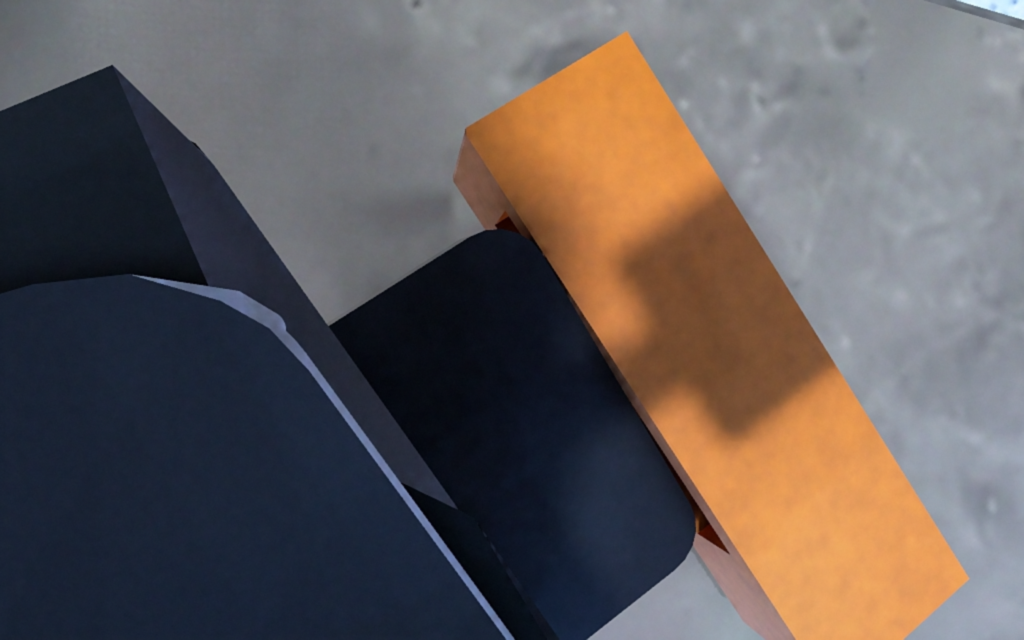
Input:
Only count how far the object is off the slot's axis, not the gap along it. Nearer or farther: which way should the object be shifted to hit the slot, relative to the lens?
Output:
Farther
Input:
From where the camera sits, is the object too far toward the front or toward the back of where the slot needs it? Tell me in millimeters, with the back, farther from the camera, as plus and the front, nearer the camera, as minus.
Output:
-3.7 mm
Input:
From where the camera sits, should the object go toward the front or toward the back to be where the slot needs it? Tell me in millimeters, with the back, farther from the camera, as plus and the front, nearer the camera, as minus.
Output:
+3.7 mm
